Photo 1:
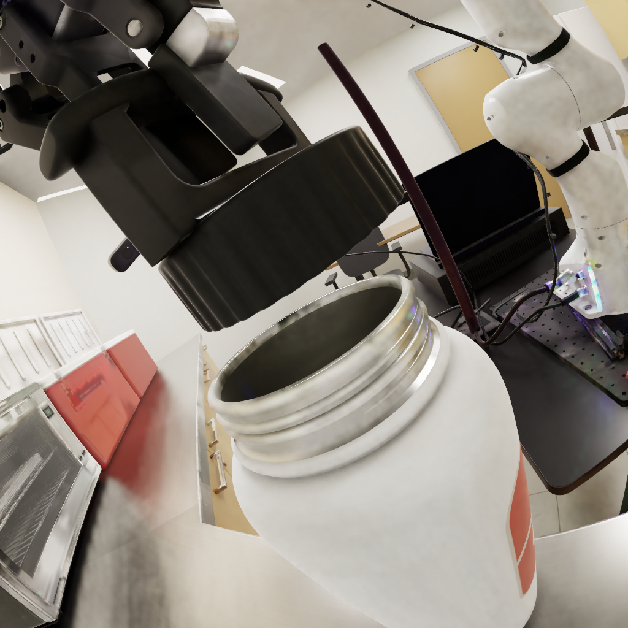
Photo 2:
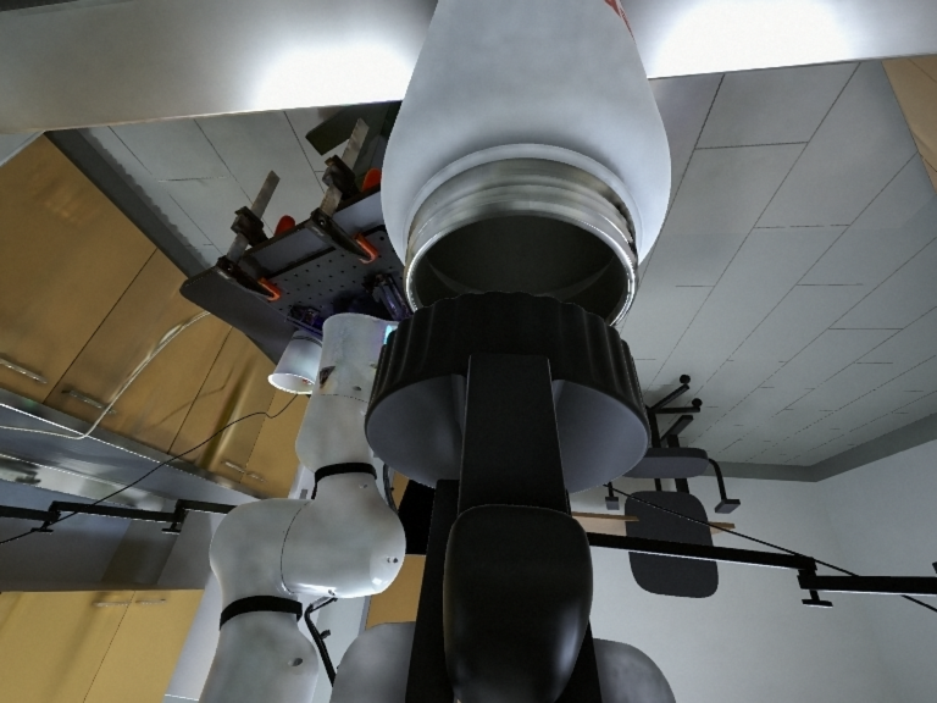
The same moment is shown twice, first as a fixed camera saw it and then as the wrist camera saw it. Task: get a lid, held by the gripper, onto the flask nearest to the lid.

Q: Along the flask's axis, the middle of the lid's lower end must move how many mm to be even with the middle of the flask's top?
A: 17.3 mm
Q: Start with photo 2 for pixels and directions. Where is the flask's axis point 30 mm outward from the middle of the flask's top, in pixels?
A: (513, 402)
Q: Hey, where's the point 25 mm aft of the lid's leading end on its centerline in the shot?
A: (499, 464)
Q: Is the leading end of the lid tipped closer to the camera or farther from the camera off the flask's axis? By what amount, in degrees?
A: 8° farther
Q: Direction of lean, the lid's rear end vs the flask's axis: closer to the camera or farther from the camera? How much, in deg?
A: 8° closer
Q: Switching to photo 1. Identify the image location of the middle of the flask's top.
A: (302, 331)
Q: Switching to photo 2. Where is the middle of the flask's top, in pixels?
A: (515, 303)
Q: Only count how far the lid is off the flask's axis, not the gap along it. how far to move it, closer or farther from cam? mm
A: closer, 13.4 mm
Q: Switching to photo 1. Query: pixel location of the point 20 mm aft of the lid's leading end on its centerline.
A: (260, 198)
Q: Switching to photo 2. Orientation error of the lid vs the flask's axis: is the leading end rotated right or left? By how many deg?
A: 1° left
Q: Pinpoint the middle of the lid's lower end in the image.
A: (502, 380)
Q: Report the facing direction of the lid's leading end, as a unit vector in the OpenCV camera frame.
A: [0.09, -0.76, 0.64]
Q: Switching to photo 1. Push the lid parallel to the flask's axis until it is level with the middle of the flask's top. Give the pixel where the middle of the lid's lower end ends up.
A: (329, 306)
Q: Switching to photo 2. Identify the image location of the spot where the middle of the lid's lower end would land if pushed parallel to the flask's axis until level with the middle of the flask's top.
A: (504, 330)
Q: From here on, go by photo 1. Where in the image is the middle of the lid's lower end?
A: (300, 255)
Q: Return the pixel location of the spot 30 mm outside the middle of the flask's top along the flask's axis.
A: (244, 233)
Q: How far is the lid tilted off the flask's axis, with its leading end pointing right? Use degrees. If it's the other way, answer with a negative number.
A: +5
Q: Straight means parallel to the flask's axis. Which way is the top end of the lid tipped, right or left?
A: It's tipped left.
